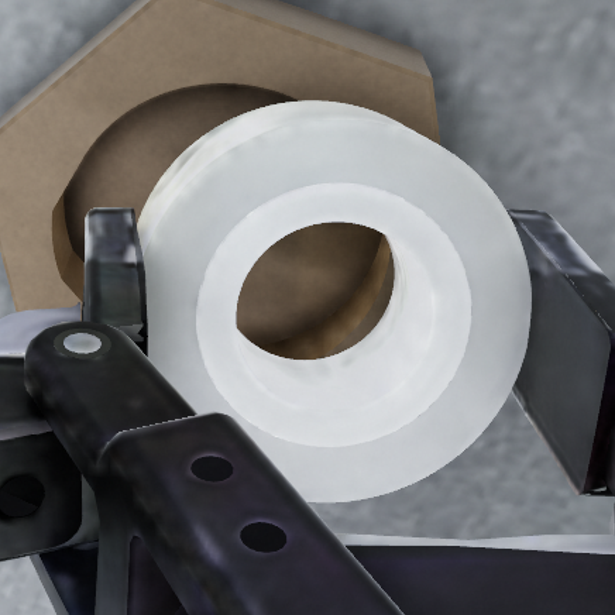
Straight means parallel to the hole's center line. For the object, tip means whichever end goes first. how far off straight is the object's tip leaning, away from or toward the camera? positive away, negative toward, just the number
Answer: +10°

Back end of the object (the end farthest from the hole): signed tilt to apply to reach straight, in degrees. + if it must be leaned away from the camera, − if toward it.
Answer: 10°

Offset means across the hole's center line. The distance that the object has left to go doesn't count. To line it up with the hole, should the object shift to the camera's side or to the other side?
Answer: the other side

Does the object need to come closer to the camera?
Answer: No.

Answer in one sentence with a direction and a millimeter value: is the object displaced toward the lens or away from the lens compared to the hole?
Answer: It is displaced 2.6 mm toward the lens.

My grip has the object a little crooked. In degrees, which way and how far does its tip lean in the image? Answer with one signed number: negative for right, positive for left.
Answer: 9°

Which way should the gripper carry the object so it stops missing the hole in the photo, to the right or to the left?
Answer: It should carry it to the left.

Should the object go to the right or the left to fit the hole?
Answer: It should go to the left.

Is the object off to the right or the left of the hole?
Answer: It's off to the right.
